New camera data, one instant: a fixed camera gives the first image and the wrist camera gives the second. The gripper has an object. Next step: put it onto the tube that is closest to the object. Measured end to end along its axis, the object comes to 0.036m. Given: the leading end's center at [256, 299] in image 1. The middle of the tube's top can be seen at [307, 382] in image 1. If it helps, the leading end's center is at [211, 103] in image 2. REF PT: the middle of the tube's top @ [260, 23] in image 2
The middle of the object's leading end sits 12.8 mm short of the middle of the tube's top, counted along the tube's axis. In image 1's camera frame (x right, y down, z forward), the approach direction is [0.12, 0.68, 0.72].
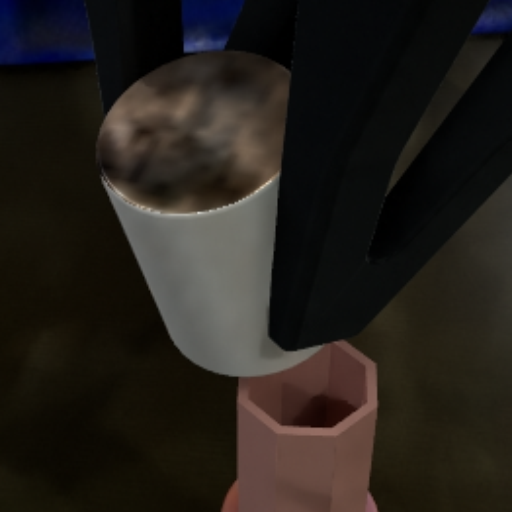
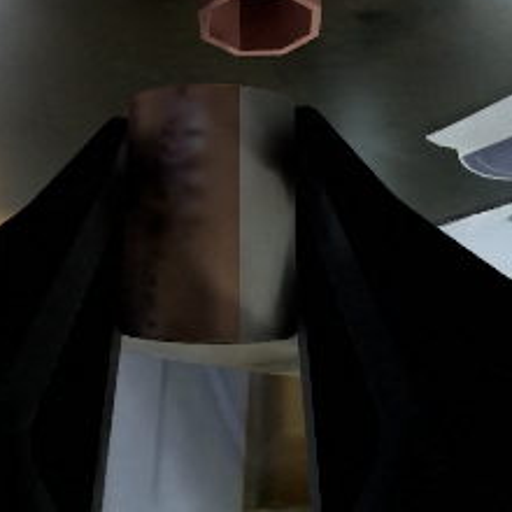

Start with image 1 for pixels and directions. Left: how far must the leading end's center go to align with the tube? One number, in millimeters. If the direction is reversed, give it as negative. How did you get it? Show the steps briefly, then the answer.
Leading end at [256, 299], tube at [307, 382]
Gap along the axis ≈ 12.8 mm
Pushed straight on, it lands at [255, 361]
Its miss has a component of 52.2 px left
Scale that way ≈ 7.05 px/mm
Offset = 52.2 / 7.05 = 7.4 mm
=> -7.4
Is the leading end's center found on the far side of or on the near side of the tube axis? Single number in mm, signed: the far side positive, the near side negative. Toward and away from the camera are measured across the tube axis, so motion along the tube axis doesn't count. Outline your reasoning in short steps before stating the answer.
Image 1: leading end at [256, 299], tube at [307, 382]
Image 2: leading end at [211, 103], tube at [260, 23]
Let g be the gap along the axis, d the offset away from image 1's camera, and s the offset to the right in image 1
s ≈ -7.4 mm
In image 1 it looks 11.0 mm out along the axis: 0.66 g + 0.75 d + 0.02 s = 11.0
In image 2 it looks 12.1 mm out along the axis: 0.84 g - 0.39 d - 0.38 s = 12.1
Solving: g = 12.7 mm, d = 3.6 mm
=> 3.6
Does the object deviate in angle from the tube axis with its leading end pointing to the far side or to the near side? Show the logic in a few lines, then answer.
Leading end at [256, 299]
30 mm back along its center line: [209, 159]
If it were straight, that would be at [258, 127]
The difference has a component of 25.5 px to the near side
At about 5.2 px/mm, that's 25.5 / 5.2 = 4.9 mm
Its rear end leans asin(4.9 / 30) = 9° that way, so its leading end points to the far side
=> Far side
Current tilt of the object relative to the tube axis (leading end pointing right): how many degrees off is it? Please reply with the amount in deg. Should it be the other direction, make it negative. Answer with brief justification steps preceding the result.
Leading end at [256, 299]
30 mm back along its center line: [209, 159]
If it were straight, that would be at [258, 127]
The difference has a component of 47.1 px left
At about 8.27 px/mm, that's 47.1 / 8.27 = 5.7 mm
Its rear end leans asin(5.7 / 30) = 11° that way, so its leading end points right
=> 11
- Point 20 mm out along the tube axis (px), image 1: [312, 282]
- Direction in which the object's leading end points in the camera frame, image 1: [0.33, 0.55, 0.77]
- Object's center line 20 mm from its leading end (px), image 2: [209, 232]
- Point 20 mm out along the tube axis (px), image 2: [263, 137]
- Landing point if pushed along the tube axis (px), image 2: [212, 34]
